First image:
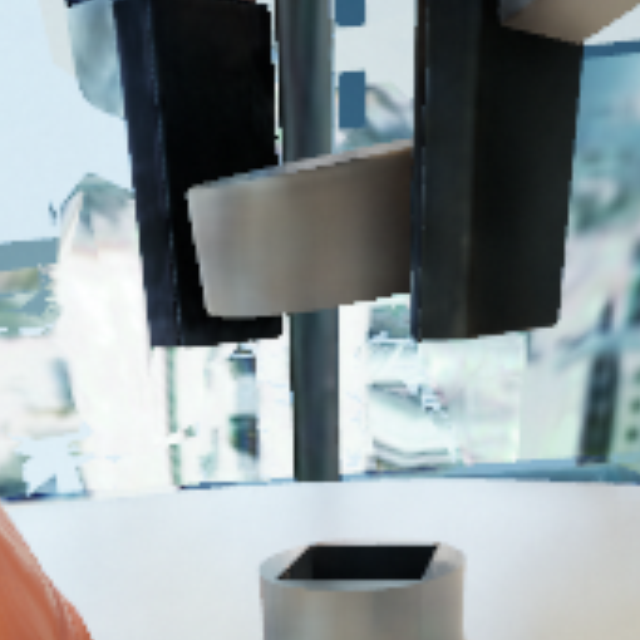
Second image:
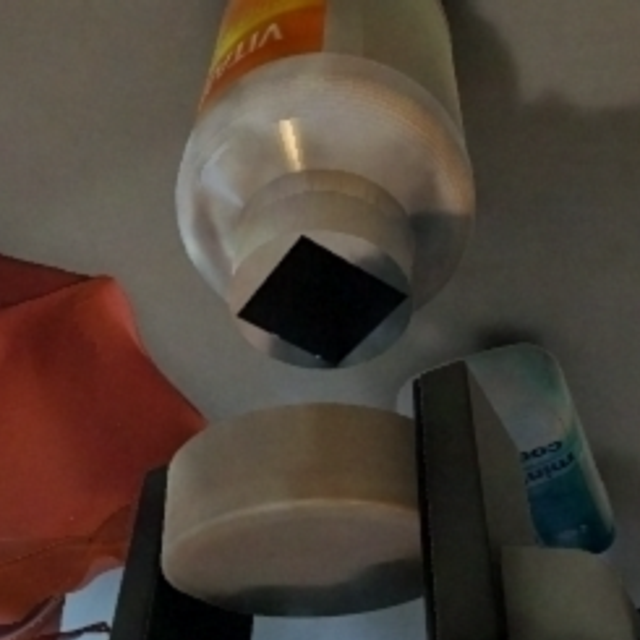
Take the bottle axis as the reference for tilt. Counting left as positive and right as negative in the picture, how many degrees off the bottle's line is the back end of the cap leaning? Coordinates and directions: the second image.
-5°
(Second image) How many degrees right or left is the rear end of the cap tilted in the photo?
5° right.
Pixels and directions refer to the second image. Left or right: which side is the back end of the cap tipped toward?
Right
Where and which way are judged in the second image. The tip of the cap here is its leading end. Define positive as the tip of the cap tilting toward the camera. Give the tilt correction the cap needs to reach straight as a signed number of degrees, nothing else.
-7
